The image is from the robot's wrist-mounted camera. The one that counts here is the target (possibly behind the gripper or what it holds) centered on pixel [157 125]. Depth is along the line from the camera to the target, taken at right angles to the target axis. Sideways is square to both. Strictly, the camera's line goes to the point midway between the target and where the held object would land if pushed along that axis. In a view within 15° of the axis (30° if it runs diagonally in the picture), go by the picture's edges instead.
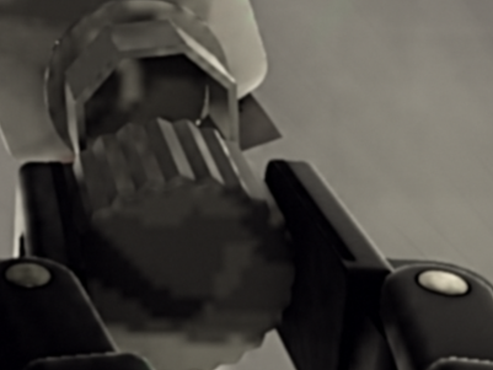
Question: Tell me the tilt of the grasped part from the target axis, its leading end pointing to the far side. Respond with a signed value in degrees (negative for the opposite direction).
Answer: -3.5
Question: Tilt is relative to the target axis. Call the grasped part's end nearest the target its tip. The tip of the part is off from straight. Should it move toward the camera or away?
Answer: away
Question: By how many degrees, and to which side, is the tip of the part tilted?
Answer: 2.0° to the right
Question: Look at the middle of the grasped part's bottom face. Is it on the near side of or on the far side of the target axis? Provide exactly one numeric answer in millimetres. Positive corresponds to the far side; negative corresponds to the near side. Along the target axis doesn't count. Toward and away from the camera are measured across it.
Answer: 9
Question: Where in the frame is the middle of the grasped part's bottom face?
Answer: x=156, y=217
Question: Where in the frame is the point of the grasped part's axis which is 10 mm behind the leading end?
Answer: x=169, y=251
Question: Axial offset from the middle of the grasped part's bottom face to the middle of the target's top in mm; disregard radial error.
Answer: 12 mm
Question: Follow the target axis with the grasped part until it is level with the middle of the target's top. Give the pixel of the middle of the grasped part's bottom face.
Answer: x=143, y=186
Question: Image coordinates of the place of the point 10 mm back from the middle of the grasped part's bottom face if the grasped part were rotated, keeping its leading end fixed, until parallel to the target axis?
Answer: x=169, y=246
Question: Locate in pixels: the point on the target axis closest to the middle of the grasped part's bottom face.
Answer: x=172, y=153
